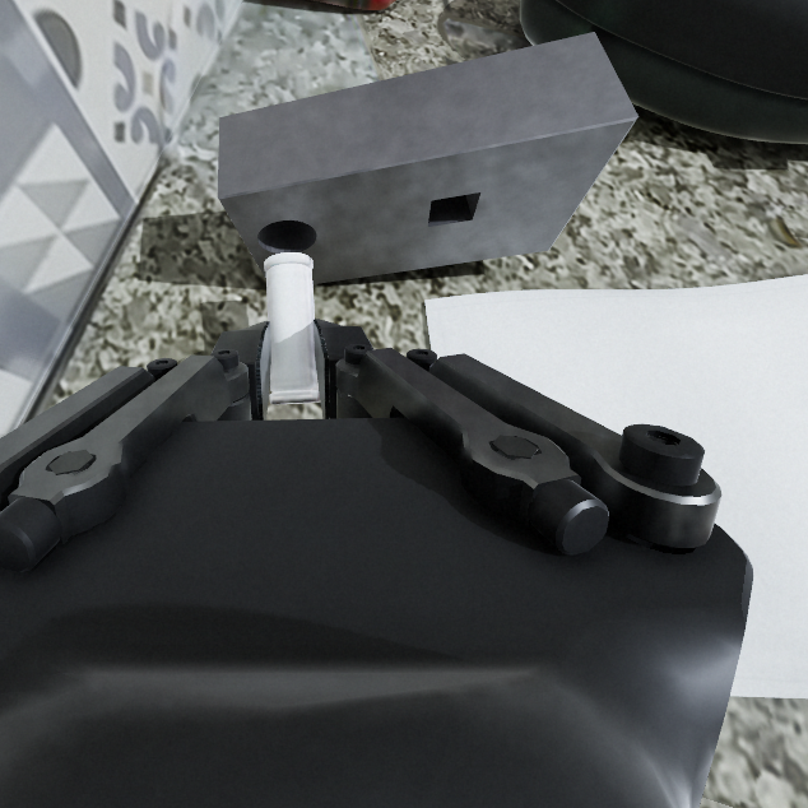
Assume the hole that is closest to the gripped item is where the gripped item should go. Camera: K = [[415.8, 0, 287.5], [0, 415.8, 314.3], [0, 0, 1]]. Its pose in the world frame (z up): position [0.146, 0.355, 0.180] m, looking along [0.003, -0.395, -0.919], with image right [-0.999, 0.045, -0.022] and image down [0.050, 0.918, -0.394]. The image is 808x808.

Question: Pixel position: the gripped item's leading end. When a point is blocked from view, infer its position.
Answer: [288, 260]

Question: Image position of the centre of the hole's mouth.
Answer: [287, 238]

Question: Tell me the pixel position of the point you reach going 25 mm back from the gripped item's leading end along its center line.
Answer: [291, 325]

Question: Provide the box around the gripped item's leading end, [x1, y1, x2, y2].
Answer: [264, 251, 312, 268]

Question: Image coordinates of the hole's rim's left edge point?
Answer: [257, 239]

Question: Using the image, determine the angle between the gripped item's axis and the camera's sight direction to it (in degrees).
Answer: 69.6

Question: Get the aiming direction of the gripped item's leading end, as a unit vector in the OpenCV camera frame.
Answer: [-0.05, -0.97, 0.23]

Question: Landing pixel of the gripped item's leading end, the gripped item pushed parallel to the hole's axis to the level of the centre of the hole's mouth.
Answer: [287, 238]

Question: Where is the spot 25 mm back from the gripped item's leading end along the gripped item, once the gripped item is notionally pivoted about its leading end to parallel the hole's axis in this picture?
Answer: [291, 321]

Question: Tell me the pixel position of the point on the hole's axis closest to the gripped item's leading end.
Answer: [288, 260]

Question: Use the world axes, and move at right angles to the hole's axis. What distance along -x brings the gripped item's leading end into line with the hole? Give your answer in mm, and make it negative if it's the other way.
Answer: 0.0

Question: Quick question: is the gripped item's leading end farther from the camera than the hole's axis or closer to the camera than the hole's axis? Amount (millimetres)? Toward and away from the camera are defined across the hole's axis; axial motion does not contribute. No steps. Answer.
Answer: 0.4 mm farther

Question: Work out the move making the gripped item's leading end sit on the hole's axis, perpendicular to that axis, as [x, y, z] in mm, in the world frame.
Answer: [0.0, 0.0, 0.4]

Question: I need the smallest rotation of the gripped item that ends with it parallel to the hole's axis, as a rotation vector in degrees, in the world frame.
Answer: [10, 0, 0]

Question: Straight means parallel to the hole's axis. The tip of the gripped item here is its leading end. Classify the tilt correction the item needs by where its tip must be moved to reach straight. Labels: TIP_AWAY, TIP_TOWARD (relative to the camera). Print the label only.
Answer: TIP_AWAY

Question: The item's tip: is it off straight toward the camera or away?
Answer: Toward, by 10.2°.
